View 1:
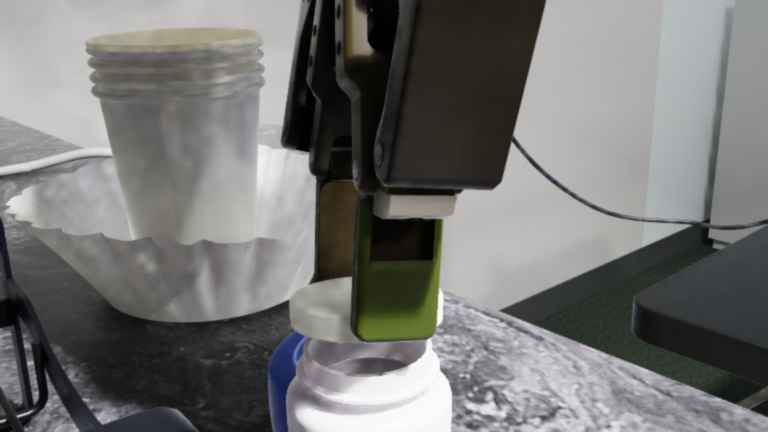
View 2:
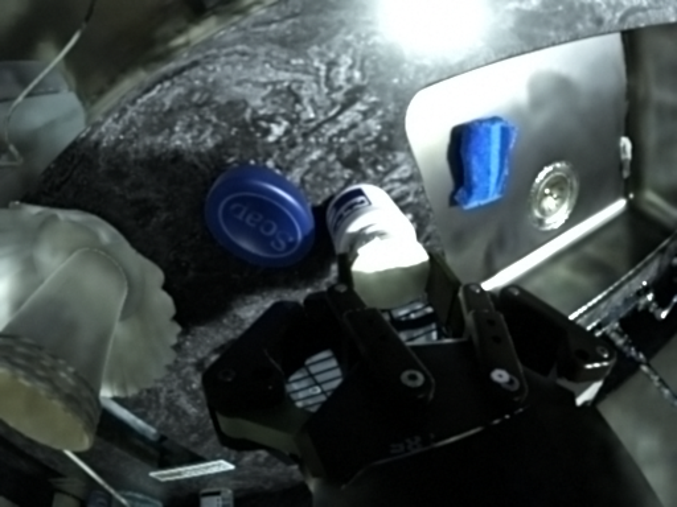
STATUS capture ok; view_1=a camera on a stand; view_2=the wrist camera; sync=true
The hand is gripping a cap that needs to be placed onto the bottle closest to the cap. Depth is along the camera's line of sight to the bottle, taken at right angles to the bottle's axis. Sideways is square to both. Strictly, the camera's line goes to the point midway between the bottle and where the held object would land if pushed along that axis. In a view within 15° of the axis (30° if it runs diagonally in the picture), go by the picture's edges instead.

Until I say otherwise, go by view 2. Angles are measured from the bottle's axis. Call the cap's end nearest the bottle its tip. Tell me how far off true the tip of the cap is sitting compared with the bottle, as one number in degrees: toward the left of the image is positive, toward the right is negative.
-6°
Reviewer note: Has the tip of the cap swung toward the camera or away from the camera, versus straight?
The tip has swung 5° away from the camera.
